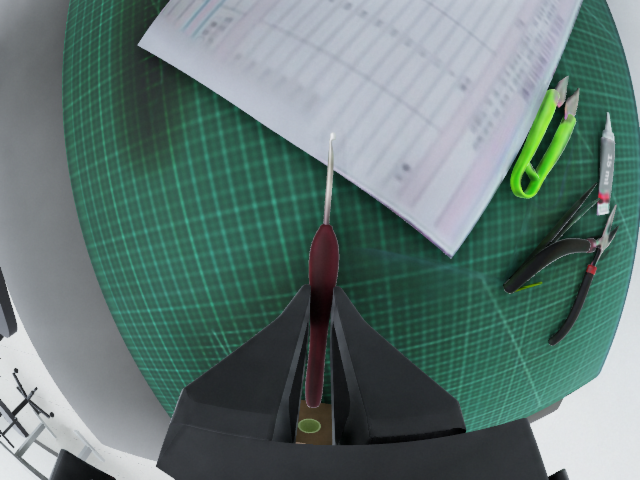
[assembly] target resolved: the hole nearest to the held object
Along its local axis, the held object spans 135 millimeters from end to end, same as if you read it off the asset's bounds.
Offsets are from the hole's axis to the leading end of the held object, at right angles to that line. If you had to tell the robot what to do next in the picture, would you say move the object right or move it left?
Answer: I'd say move it left.
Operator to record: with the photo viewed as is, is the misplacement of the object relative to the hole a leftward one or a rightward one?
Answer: Rightward
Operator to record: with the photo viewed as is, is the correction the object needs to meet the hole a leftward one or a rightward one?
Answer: Leftward
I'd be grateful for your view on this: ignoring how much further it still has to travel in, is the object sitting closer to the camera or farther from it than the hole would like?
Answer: closer
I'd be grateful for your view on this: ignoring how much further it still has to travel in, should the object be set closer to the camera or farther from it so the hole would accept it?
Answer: farther
